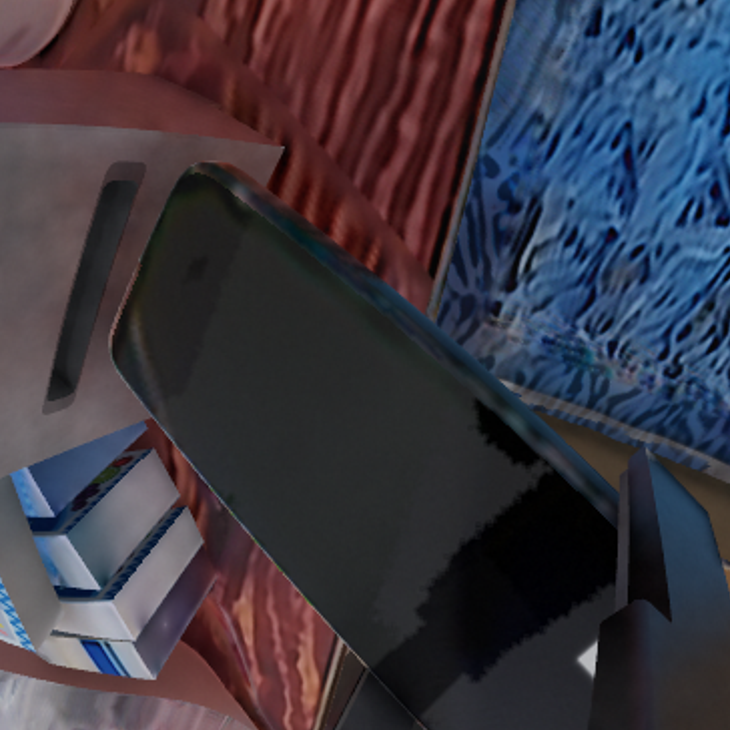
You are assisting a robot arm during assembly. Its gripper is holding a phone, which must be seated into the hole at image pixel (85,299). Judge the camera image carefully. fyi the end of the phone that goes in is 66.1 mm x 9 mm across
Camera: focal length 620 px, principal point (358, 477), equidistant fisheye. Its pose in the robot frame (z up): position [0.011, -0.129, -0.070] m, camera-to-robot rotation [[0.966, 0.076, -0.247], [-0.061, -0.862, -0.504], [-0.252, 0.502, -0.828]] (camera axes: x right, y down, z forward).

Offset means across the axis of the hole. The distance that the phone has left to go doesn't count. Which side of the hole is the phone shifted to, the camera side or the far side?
The camera side, 4 mm.
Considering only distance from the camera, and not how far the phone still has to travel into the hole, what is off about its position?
It is too close to the camera
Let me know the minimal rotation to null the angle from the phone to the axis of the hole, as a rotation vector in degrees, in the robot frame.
[-2, 0, 7]
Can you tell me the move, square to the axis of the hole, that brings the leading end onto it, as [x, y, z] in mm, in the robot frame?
[-11.1, -13.7, 7.1]
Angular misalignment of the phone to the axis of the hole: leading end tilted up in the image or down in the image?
Up
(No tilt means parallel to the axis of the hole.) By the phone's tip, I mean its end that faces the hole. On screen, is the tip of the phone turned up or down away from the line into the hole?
up
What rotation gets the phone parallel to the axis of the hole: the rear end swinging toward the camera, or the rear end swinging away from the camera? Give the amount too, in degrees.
Toward, 5°
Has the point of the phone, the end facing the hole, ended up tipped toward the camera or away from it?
Toward the camera
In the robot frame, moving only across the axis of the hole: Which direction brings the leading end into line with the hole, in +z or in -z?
+z
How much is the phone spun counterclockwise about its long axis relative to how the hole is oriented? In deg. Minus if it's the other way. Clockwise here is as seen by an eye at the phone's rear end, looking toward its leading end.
2
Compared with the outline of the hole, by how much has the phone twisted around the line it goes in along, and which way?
Anticlockwise, 2°.
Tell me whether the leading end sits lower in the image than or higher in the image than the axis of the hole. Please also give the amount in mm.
Higher, 19 mm
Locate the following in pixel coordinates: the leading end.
(149, 256)
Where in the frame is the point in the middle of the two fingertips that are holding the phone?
(505, 609)
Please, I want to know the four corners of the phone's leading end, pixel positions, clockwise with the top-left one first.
(180, 163), (206, 163), (126, 333), (103, 340)
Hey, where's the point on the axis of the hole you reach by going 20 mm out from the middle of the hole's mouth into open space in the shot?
(130, 341)
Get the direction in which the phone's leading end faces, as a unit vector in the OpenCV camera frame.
[-0.70, -0.71, 0.08]
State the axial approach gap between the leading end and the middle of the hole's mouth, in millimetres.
10 mm
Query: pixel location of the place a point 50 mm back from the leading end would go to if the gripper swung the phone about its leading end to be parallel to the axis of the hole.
(292, 374)
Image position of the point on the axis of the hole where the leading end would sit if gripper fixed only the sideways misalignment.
(107, 319)
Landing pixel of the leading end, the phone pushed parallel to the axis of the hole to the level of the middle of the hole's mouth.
(125, 237)
